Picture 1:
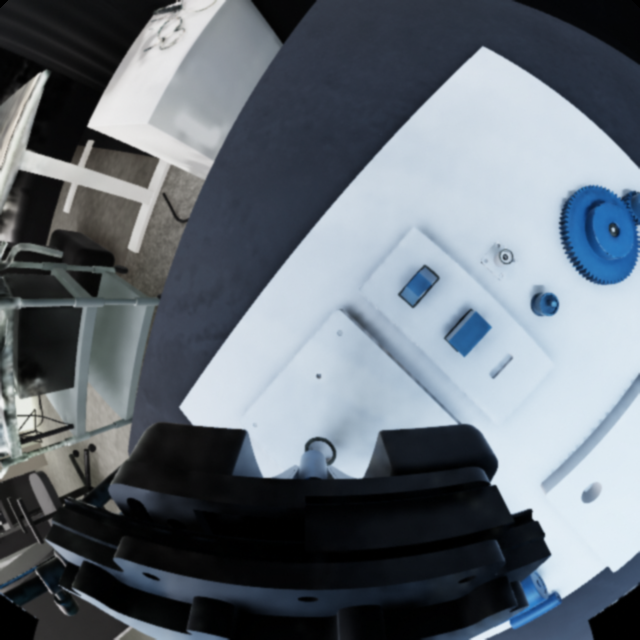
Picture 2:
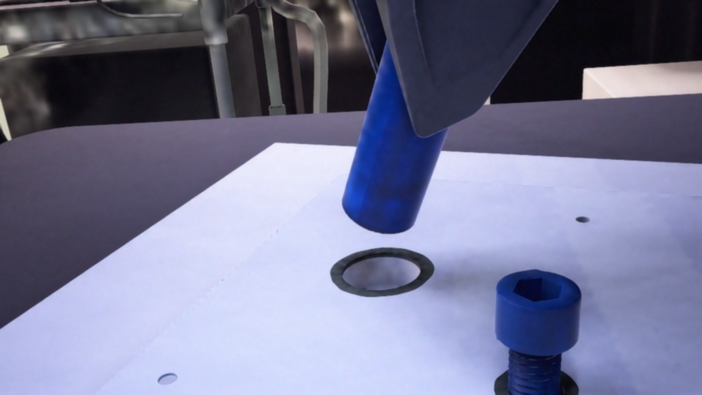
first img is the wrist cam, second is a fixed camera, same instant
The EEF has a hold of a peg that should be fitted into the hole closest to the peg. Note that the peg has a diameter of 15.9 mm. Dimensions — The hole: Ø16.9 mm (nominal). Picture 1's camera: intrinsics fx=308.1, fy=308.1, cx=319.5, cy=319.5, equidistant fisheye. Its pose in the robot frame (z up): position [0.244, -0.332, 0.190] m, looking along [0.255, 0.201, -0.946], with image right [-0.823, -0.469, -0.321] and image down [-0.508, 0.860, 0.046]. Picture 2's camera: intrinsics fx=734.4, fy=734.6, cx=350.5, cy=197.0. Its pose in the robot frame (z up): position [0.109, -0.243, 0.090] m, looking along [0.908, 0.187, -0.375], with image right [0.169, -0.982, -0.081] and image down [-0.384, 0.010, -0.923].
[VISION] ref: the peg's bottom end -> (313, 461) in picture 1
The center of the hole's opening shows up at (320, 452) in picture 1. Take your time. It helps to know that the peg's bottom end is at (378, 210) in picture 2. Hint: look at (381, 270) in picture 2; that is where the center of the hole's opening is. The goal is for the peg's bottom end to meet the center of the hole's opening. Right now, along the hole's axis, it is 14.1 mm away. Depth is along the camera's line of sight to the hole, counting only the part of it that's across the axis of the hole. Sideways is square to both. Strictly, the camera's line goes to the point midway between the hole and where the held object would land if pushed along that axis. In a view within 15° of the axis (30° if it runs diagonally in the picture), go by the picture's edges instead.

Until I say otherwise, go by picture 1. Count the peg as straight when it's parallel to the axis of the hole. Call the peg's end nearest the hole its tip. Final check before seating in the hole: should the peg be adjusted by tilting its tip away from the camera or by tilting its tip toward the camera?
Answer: It should be adjusted by tilting its tip 21° toward the camera.
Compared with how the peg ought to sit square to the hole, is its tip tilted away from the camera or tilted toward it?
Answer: Away from the camera
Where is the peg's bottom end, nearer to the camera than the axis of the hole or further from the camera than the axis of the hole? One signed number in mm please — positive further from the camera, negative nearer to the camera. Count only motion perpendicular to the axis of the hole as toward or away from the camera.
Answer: -0.4
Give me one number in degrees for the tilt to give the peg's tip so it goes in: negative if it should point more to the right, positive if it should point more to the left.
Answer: -10°
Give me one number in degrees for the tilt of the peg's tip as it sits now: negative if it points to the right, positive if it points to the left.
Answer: +10°
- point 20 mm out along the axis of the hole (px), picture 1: (309, 466)
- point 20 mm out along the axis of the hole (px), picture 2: (374, 184)
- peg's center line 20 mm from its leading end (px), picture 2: (404, 130)
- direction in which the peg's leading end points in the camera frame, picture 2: [-0.23, 0.78, 0.58]
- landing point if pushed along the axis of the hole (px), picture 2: (382, 270)
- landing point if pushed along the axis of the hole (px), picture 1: (320, 451)
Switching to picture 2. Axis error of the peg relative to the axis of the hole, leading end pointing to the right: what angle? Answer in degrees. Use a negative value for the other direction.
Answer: -18
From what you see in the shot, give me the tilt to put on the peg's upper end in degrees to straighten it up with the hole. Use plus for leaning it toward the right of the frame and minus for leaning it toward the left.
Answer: -18°
